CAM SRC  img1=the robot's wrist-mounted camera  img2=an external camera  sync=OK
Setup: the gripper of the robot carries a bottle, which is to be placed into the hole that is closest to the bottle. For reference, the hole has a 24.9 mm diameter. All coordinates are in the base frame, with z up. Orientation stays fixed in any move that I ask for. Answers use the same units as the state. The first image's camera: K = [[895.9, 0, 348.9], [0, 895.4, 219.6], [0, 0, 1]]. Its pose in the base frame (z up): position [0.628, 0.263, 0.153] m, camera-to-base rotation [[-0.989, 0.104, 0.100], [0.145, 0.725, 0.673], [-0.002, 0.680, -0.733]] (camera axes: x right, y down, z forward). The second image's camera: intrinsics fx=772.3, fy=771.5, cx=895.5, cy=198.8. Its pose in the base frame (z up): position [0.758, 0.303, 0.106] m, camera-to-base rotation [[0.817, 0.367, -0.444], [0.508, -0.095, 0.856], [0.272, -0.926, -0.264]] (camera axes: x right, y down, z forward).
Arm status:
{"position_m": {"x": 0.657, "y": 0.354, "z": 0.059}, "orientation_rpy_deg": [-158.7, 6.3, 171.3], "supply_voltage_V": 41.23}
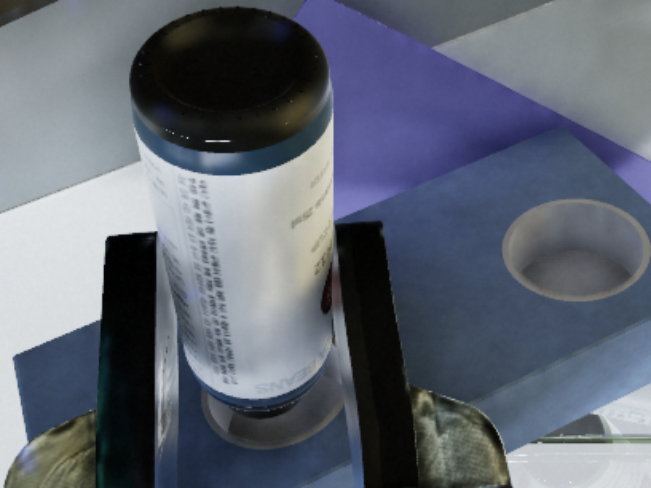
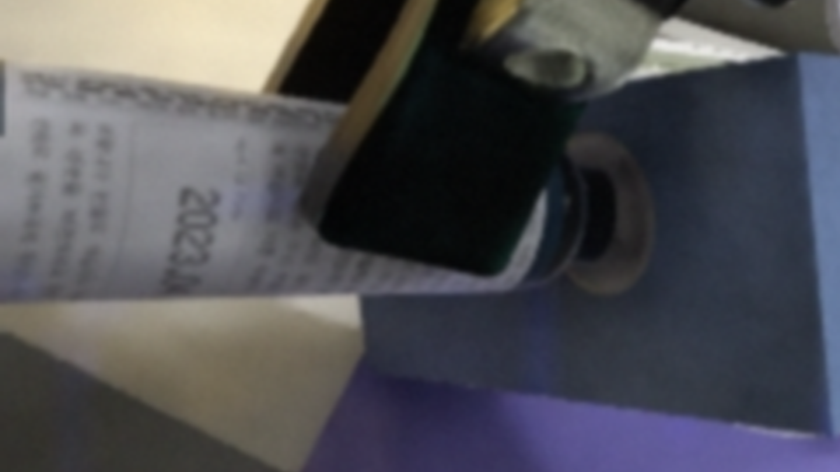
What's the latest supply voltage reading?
41.23 V
